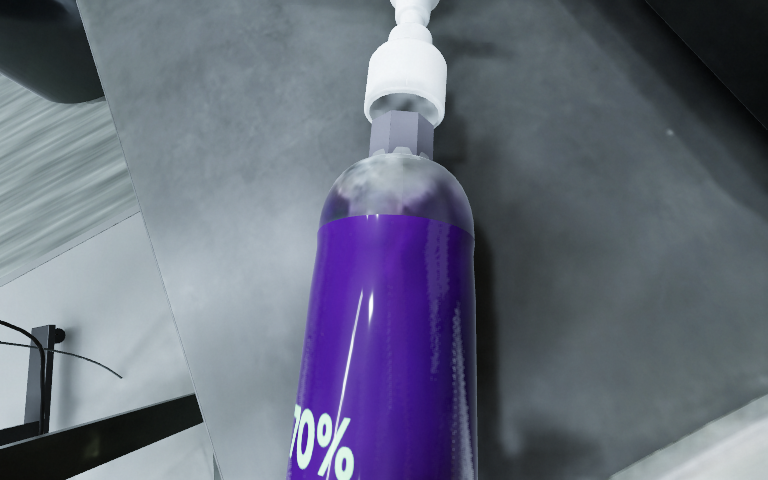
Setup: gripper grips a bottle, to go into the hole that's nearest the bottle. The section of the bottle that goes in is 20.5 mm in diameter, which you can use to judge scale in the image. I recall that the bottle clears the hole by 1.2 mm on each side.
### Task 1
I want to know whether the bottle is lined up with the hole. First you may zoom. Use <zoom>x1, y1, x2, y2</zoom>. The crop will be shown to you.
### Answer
<zoom>270, 0, 600, 330</zoom>
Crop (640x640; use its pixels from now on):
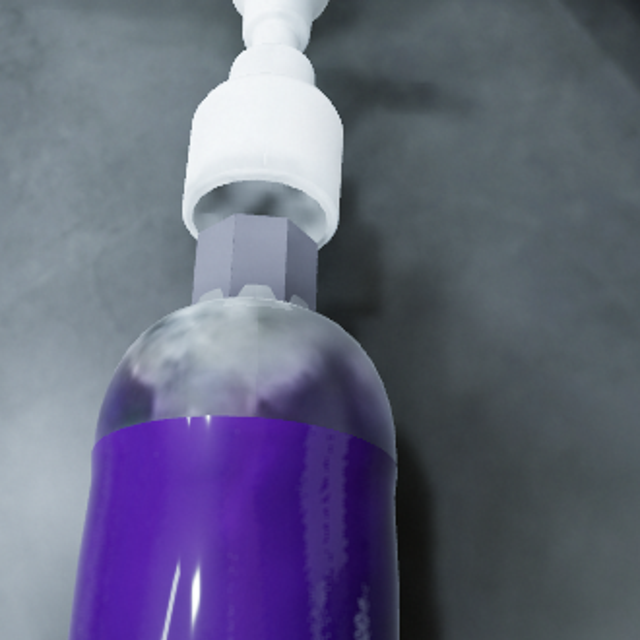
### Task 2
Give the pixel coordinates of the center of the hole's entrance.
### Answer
(259, 222)
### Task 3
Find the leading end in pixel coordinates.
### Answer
(255, 252)
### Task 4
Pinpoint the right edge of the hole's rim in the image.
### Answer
(327, 228)
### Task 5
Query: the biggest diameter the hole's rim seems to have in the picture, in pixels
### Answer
134
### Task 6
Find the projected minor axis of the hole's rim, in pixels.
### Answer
78
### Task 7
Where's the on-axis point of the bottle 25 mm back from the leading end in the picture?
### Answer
(248, 383)
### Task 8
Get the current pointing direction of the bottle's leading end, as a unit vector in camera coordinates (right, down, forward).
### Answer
[0.06, -0.95, 0.30]
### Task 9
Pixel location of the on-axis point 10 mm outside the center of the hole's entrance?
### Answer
(254, 275)
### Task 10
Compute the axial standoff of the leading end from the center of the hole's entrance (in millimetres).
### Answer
4.1
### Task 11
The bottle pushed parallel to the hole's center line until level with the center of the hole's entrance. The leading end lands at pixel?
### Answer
(257, 232)
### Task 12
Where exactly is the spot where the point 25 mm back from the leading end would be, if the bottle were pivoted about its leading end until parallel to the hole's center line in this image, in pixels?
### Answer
(244, 386)
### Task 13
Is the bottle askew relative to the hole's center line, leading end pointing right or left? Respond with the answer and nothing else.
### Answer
left
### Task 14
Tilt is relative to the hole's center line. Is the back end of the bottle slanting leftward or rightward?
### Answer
It slants rightward.
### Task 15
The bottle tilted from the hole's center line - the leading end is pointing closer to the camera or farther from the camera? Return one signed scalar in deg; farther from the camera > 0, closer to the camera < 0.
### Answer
4
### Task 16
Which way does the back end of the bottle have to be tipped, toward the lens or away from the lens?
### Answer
Away from the lens
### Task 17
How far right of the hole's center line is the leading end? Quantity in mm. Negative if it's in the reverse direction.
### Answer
-0.2
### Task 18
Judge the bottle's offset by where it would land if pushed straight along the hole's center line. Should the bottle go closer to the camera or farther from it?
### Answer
Closer
